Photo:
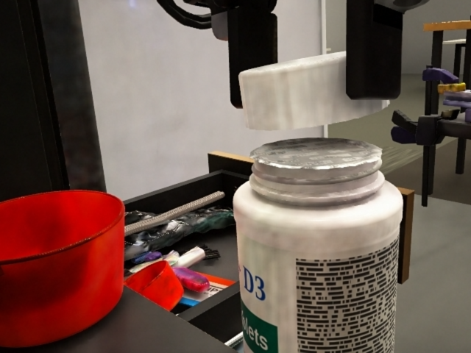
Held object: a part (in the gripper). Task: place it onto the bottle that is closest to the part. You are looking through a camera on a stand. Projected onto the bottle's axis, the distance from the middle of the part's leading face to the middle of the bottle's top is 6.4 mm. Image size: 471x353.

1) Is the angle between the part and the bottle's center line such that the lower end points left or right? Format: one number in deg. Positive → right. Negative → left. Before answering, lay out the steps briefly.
Lower end at [315, 114]
10 mm back along its center line: [311, 86]
If it were straight, that would be at [314, 86]
The difference has a component of 3.4 px left
At about 2.85 px/mm, that's 3.4 / 2.85 = 1.2 mm
Its back end leans asin(1.2 / 10) = 7° that way, so its lower end points right
Final answer: +7

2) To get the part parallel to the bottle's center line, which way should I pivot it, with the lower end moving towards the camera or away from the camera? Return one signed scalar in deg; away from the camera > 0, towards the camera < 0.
+1

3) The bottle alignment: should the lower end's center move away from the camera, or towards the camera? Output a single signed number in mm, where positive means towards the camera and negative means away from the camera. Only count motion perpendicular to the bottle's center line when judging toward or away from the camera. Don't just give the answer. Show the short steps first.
Lower end at [315, 114], bottle at [315, 149]
Gap along the axis ≈ 6.4 mm
Pushed straight on, it lands at [315, 131]
Its miss has a component of 18.0 px away from the camera
Scale that way ≈ 0.66 px/mm
Offset = 18.0 / 0.66 = 27.3 mm
Final answer: +27.3

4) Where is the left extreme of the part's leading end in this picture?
[245, 124]

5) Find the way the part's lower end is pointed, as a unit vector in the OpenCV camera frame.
[0.18, 0.95, 0.25]

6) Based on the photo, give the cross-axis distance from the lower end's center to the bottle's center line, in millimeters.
27.3
